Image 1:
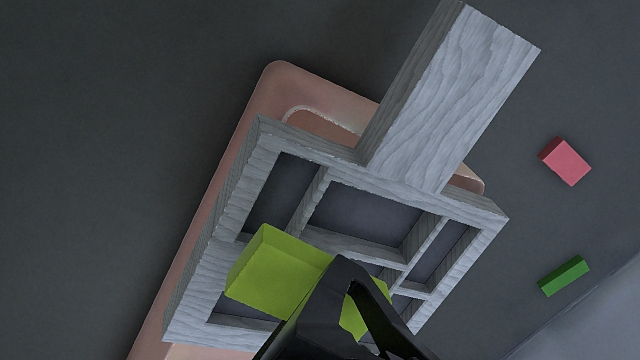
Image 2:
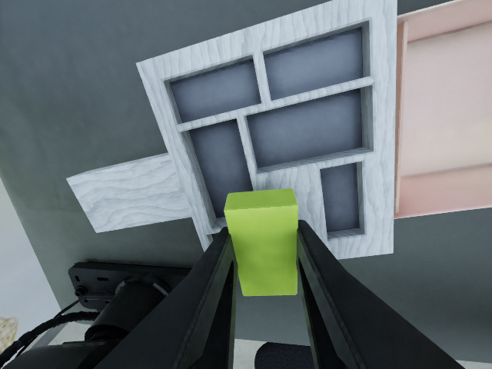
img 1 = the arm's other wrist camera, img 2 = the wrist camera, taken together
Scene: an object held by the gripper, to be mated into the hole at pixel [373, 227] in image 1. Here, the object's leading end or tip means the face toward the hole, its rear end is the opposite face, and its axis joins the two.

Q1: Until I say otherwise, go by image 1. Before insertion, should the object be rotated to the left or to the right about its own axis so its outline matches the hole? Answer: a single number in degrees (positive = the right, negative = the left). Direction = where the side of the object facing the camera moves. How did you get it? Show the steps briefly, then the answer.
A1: Across its leading end, its midline runs from [244, 247] to [366, 304]
Matched to the hole, that would run from [240, 253] to [370, 299]
So it's rolled about 7° to the right
So: -7
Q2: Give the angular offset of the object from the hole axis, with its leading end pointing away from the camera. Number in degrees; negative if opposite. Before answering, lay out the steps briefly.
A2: Leading end at [308, 277]
10 mm back along its center line: [309, 295]
If it were straight, that would be at [314, 296]
The difference has a component of 2.3 px nearer to the camera
At about 1.78 px/mm, that's 2.3 / 1.78 = 1.3 mm
Its rear end leans asin(1.3 / 10) = 7° that way, so its leading end points further from the camera
So: +7
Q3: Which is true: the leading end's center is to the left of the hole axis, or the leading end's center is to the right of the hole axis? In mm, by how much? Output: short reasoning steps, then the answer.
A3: Leading end at [308, 277], hole at [373, 227]
Gap along the axis ≈ 19.9 mm
Pushed straight in, it lands at [298, 245]
Its miss has a component of 75.8 px to the left
Scale that way ≈ 2.26 px/mm
Offset = 75.8 / 2.26 = 33.5 mm
So: 33.5 mm left
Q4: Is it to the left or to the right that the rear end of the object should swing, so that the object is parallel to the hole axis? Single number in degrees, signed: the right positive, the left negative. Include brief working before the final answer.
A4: Leading end at [308, 277]
10 mm back along its center line: [309, 295]
If it were straight, that would be at [314, 296]
The difference has a component of 3.3 px to the left
At about 2.62 px/mm, that's 3.3 / 2.62 = 1.3 mm
Its rear end leans asin(1.3 / 10) = 7° that way, so its leading end points to the right
So: +7
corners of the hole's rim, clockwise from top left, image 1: [332, 179], [445, 217], [407, 267], [297, 239]
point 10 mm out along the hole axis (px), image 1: [381, 242]
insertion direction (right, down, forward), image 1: [-0.23, -0.54, 0.81]
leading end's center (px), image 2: [264, 238]
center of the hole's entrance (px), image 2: [222, 179]
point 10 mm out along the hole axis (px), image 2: [218, 185]
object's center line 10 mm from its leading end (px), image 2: [265, 254]
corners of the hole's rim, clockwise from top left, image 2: [178, 131], [237, 117], [261, 221], [210, 229]
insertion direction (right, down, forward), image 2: [0.09, -0.35, 0.93]
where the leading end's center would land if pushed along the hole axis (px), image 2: [264, 218]
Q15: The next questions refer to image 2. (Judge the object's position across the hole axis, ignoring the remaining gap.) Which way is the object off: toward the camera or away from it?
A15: Away from the camera, 17.9 mm.
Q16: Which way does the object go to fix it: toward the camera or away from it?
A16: Toward the camera, 17.9 mm.
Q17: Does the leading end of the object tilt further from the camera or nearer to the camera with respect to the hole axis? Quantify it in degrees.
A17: 9° nearer
